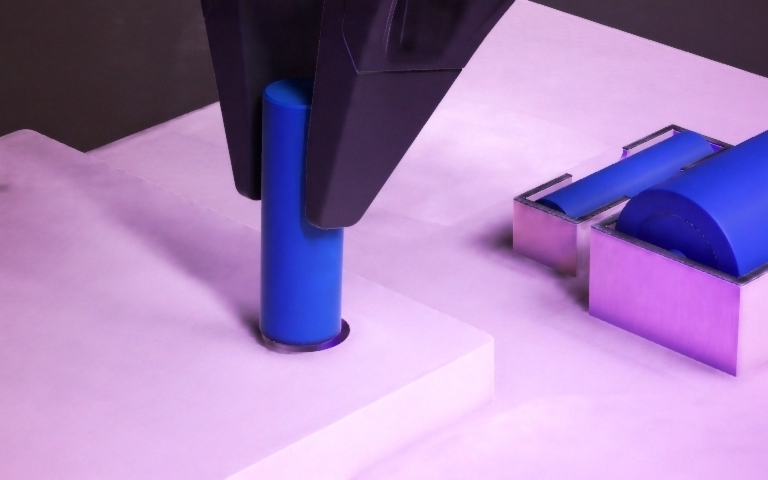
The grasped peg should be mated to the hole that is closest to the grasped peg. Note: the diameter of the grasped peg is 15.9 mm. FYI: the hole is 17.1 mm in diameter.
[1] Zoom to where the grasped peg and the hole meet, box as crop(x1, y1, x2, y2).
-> crop(180, 30, 620, 470)
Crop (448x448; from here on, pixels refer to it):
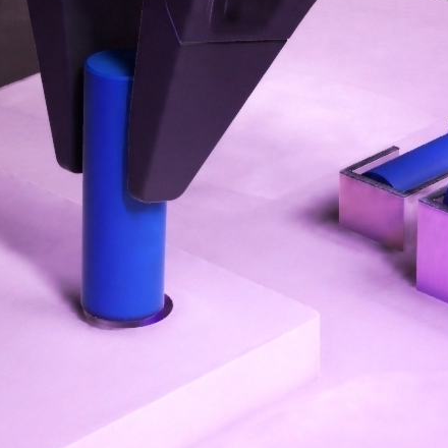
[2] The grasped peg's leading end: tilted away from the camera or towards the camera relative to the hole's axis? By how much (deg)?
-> 2 deg towards
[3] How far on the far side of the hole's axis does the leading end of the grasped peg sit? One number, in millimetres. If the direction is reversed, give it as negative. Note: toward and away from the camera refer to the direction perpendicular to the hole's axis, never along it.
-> -3.2
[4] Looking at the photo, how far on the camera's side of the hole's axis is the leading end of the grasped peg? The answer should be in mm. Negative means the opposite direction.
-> +3.2
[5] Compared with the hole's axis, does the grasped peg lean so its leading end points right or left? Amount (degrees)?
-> 3 deg left
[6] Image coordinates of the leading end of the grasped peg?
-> [122, 305]
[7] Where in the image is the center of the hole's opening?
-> [127, 305]
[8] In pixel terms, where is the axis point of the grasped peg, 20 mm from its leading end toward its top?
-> [124, 209]
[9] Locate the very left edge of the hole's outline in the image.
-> [82, 307]
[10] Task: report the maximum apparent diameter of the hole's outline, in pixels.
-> 89
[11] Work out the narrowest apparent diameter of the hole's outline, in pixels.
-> 42
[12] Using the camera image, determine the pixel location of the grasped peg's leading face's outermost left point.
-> [80, 305]
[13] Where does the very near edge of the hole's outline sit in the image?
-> [128, 327]
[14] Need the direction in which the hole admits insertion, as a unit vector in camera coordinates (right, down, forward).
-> [0.02, 0.90, 0.44]
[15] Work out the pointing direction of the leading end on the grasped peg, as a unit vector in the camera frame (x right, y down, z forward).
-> [-0.03, 0.91, 0.40]
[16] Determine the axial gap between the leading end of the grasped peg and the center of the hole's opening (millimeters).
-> 1.8
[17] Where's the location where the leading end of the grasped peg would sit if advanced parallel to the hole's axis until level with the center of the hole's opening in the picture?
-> [122, 313]
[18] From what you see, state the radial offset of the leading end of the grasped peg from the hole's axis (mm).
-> 3.4
